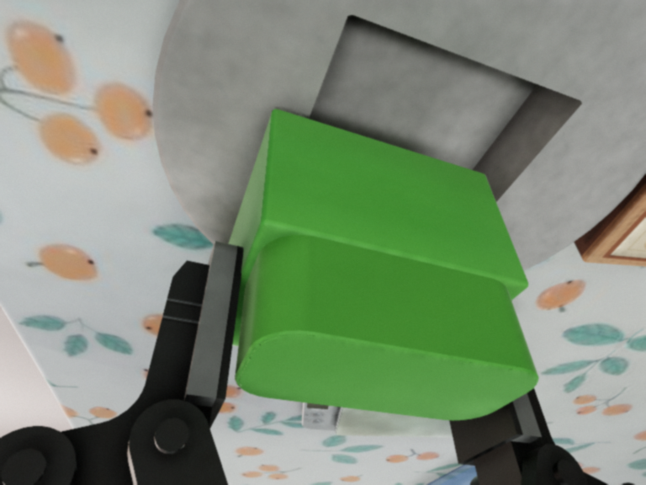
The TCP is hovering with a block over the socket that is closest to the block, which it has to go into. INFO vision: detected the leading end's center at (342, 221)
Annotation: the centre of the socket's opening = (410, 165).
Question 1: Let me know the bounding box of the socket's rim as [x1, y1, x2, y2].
[271, 13, 583, 258]
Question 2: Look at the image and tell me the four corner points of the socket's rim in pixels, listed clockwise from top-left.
(348, 13), (583, 101), (447, 258), (271, 216)
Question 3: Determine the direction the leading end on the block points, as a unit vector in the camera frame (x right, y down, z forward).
[-0.02, -0.75, 0.66]
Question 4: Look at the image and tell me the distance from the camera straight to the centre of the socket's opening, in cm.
13.2 cm
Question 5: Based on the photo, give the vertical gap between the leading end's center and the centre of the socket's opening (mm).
4.0
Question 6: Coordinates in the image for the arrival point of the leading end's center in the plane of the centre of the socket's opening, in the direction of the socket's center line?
(341, 212)
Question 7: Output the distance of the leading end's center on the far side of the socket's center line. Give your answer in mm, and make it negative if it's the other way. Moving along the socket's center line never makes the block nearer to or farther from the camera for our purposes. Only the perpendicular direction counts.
+14.4
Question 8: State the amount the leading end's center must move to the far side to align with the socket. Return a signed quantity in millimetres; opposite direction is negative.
-14.4
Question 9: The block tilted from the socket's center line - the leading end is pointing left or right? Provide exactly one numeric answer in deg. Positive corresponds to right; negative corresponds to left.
0
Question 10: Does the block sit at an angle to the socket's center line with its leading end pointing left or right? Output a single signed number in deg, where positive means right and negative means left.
0
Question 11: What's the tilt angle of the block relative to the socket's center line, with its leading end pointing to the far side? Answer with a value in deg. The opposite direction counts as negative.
-1
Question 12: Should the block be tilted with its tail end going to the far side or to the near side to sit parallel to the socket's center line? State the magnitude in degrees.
1° to the near side
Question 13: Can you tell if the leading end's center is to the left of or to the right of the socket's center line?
Left
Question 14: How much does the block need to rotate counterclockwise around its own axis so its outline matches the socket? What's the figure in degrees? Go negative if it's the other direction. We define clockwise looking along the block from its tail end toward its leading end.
+1
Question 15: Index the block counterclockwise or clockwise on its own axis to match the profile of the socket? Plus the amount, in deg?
1° counterclockwise
